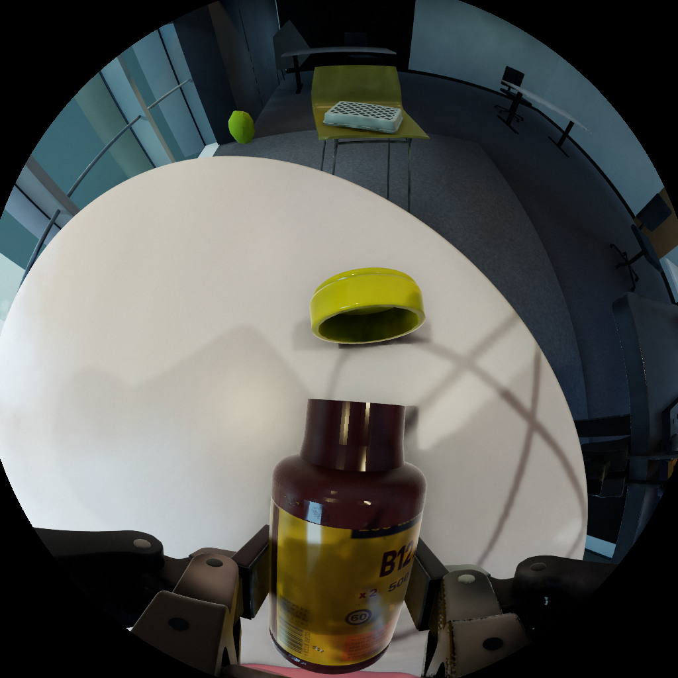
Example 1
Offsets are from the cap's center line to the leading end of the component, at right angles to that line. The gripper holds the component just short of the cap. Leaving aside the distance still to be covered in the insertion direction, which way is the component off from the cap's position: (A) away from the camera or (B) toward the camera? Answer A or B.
B

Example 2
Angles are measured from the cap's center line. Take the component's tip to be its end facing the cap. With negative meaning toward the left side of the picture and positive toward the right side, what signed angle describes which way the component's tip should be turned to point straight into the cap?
-9°

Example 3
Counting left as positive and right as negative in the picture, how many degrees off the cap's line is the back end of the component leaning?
9°

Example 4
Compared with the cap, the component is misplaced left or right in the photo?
Left

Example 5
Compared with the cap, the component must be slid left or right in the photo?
Right

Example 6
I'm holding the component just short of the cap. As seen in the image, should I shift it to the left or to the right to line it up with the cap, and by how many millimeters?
To the right, 6.6 mm
